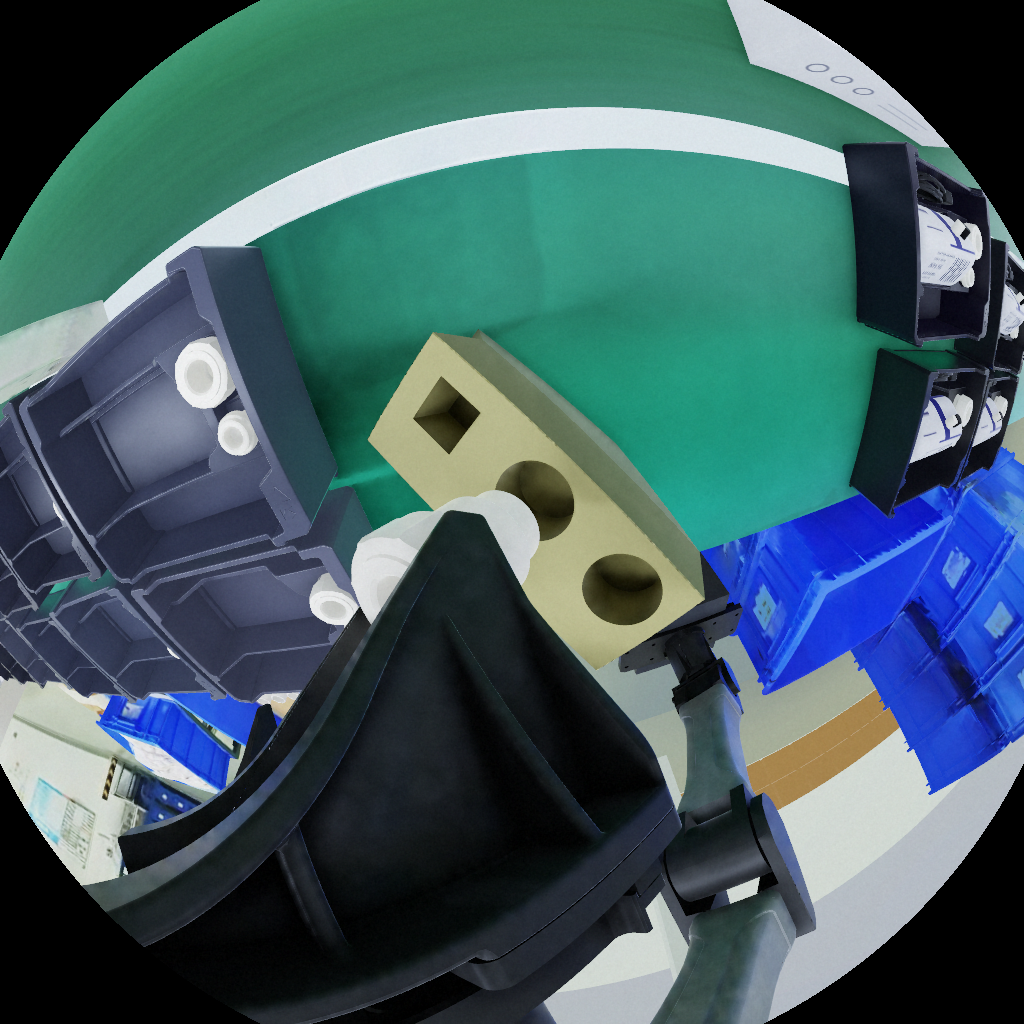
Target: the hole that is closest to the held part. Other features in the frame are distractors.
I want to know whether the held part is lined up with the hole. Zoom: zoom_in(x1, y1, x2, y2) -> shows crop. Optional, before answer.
zoom_in(420, 420, 610, 610)
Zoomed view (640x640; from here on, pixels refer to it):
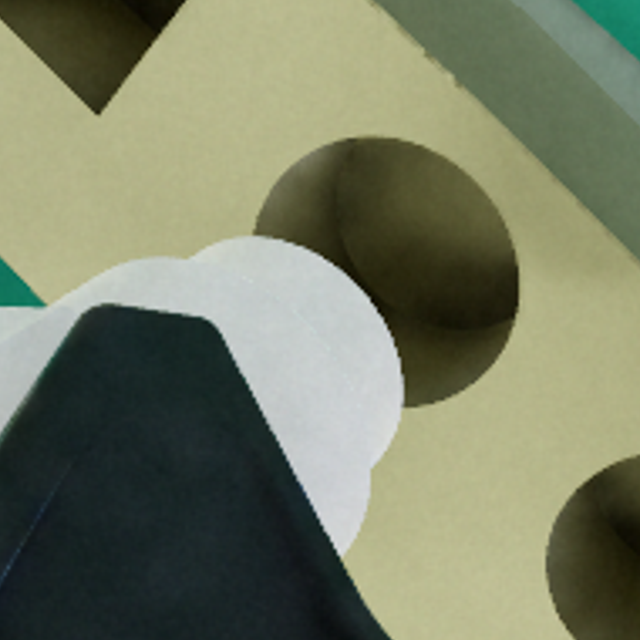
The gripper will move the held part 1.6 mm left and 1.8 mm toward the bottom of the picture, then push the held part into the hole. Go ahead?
No. Swing the held part's rear end 4.5 deg right and 4.5 deg toward the top of the picture, pivoting on its leading end. Then make that move, and push it straight in.
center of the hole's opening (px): [380, 276]
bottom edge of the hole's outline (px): [378, 406]
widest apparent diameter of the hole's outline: 284 px
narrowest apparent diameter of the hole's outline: 254 px
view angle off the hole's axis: 26.0 deg
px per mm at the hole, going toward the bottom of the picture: 7.0
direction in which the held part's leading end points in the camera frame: [0.45, -0.37, 0.81]
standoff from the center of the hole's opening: 38.6 mm
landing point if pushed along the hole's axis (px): [392, 264]
